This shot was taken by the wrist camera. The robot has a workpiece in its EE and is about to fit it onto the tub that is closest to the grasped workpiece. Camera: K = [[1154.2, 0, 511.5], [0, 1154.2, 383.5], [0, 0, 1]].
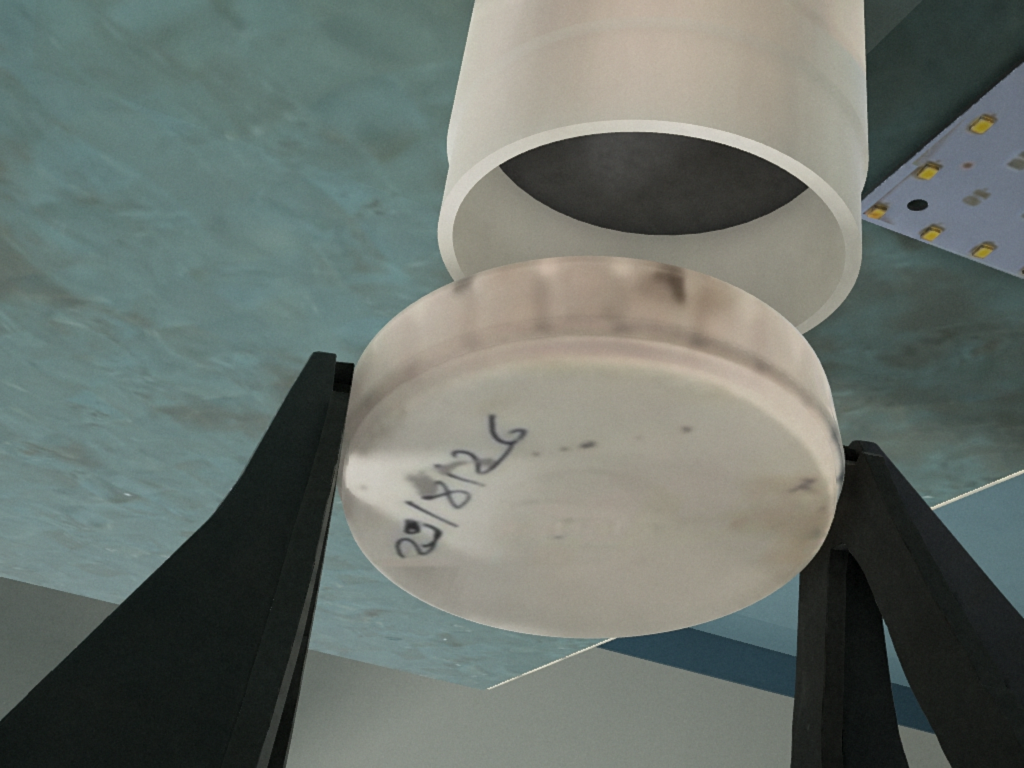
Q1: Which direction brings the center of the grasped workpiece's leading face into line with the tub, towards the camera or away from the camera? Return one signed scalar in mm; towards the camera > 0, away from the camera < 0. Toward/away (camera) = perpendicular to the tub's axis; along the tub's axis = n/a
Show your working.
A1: Leading end at (585, 425), tub at (644, 261)
Gap along the axis ≈ 17.2 mm
Pushed straight on, it lands at (597, 314)
Its miss has a component of 56.6 px away from the camera
Scale that way ≈ 4.13 px/mm
Offset = 56.6 / 4.13 = 13.7 mm
=> +13.7

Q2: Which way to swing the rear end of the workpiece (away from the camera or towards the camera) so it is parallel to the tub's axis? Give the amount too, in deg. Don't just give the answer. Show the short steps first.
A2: If it were straight, the workpiece would be seen about 64° from end-on
It's seen about 52° from end-on
Its rear end leans 64 - 52 = 12° towards the camera, so its leading end points away from the camera
=> Away, 12°

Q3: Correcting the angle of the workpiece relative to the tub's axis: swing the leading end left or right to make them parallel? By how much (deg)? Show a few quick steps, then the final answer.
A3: Leading end at (585, 425)
10 mm back along its center line: (585, 488)
If it were straight, that would be at (578, 495)
The difference has a component of 7.3 px right
At about 7.94 px/mm, that's 7.3 / 7.94 = 0.9 mm
Its rear end leans asin(0.9 / 10) = 5° that way, so its leading end points left
=> Right, 5°

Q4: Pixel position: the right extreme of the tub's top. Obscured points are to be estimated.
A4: (858, 280)

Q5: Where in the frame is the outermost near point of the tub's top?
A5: (662, 119)

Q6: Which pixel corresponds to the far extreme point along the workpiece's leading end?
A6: (579, 552)

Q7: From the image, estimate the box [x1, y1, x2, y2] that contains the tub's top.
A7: [438, 121, 861, 363]

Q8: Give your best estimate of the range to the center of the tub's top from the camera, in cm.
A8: 14.9 cm

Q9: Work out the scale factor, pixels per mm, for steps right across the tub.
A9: 7.9

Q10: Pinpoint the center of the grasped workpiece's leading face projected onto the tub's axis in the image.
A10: (633, 379)
